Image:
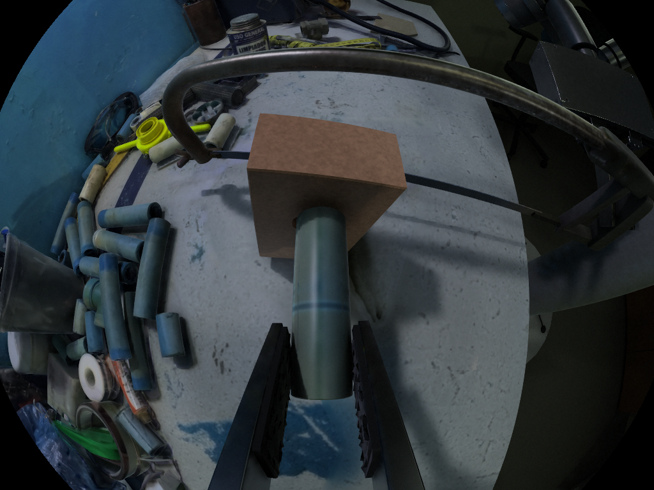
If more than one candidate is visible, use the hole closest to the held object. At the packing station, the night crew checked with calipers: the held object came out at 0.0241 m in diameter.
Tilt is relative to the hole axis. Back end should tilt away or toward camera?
away
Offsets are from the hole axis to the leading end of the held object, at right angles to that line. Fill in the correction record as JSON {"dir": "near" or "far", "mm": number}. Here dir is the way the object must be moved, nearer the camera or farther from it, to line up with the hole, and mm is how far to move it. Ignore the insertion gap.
{"dir": "far", "mm": 14}
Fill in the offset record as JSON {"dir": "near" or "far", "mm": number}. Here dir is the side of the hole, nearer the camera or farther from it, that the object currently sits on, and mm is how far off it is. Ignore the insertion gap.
{"dir": "near", "mm": 14}
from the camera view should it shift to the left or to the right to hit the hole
to the left
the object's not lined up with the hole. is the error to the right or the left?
to the right
